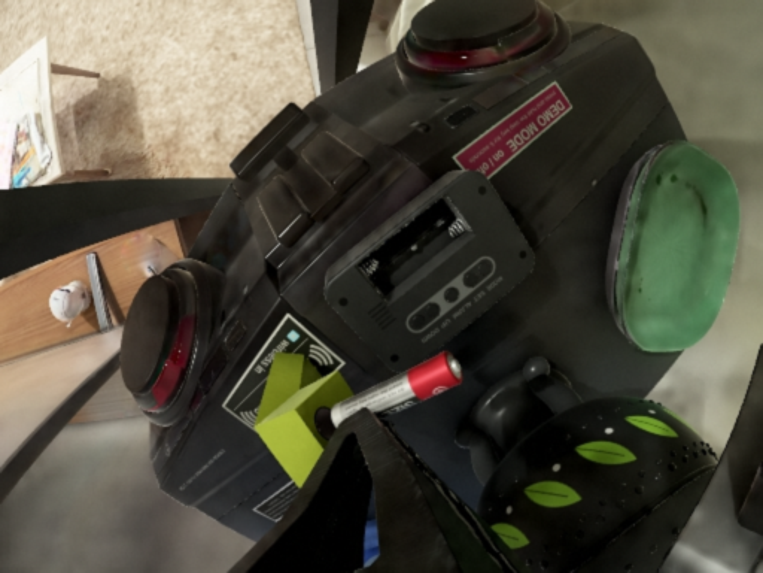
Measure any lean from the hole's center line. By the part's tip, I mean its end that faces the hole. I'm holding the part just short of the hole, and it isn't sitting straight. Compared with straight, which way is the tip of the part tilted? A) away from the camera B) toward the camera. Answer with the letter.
B

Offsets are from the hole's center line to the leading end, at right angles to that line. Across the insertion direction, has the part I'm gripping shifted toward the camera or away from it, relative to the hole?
It has shifted toward the camera.
